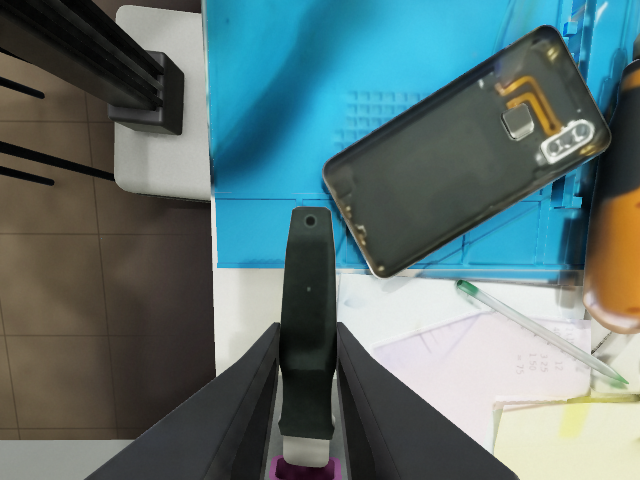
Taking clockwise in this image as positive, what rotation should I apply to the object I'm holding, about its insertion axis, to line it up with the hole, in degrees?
-5°
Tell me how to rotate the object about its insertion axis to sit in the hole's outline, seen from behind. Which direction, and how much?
Counterclockwise, 5 degrees
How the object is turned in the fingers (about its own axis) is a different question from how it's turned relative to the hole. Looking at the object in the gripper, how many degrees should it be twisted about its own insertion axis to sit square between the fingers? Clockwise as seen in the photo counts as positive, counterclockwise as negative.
-7°
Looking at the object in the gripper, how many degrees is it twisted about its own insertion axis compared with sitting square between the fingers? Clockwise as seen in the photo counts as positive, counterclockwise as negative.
7°
